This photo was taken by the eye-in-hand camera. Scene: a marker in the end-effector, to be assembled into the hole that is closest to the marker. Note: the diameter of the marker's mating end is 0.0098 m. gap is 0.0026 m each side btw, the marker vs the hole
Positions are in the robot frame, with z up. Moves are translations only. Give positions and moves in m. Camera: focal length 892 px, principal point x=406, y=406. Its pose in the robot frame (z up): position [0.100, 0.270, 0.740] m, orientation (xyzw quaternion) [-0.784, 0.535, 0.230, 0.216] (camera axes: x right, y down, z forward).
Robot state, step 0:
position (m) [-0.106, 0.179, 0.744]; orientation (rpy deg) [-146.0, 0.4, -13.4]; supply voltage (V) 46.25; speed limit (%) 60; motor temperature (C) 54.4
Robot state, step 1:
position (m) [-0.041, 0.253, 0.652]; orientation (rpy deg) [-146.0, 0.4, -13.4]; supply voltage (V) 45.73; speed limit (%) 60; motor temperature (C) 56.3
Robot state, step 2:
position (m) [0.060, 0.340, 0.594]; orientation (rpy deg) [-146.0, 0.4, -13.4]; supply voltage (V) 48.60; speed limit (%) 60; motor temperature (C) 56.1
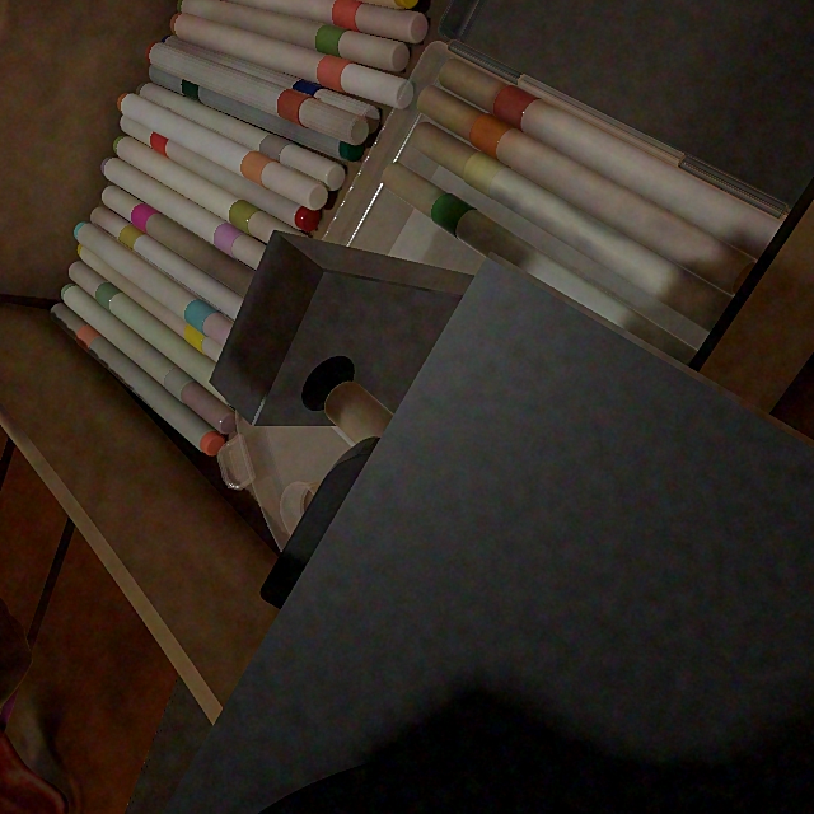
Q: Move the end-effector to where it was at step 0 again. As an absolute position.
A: [-0.106, 0.179, 0.744]
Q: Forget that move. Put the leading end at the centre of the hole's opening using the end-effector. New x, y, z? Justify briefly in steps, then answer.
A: Now at [0.060, 0.340, 0.594]
Move by [0.000, 0.013, -0.009]
x: 0.060 + 0.000 = 0.060
y: 0.340 + 0.013 = 0.353
z: 0.594 - 0.009 = 0.585
Final answer: [0.060, 0.353, 0.585]
